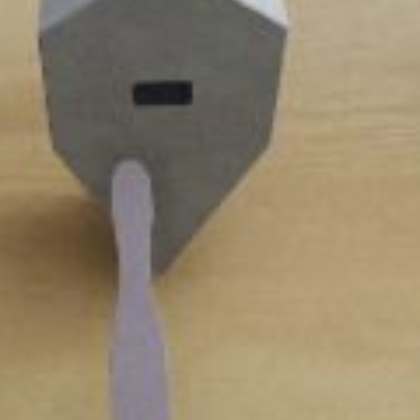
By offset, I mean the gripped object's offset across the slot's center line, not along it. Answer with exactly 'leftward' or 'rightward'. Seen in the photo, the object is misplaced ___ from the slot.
leftward
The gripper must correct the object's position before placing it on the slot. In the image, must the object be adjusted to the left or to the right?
To the right
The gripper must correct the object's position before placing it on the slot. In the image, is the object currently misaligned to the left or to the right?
To the left
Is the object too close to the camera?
No.
